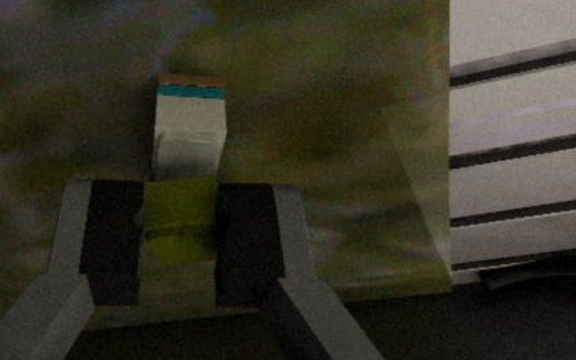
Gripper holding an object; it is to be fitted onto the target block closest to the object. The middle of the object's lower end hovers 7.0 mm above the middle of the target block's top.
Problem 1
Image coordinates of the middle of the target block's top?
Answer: (185, 168)
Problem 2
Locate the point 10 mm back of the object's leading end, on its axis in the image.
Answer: (185, 242)
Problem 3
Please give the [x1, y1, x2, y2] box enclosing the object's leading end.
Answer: [140, 173, 228, 215]
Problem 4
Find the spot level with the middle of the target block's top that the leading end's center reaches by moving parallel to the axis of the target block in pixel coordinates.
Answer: (186, 168)
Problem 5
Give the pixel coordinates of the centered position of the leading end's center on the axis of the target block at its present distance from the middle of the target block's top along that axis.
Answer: (184, 196)
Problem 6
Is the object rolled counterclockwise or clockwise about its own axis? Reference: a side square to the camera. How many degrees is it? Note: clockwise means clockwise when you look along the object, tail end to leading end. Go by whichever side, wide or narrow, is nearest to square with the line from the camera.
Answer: 14 degrees counterclockwise
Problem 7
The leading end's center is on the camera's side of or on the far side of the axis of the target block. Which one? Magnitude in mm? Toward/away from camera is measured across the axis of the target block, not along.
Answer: 0.2 mm to the camera's side
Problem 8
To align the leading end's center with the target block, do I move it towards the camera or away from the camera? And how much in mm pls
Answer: 0.2 mm away
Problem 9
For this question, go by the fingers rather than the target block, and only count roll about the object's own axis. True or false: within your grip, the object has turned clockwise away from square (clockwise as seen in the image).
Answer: False
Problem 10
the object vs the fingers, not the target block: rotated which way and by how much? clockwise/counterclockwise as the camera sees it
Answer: counterclockwise, 17°
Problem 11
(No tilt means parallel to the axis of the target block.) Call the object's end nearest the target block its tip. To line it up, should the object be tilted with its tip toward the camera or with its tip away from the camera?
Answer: Tilt it 2° with its tip away from the camera.
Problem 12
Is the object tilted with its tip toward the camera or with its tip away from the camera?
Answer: It's tilted 2° with its tip toward the camera.
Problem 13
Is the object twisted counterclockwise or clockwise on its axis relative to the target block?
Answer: Counterclockwise
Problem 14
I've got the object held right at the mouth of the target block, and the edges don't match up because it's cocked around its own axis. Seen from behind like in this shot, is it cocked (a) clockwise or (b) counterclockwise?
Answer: b
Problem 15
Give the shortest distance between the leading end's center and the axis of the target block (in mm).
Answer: 0.3
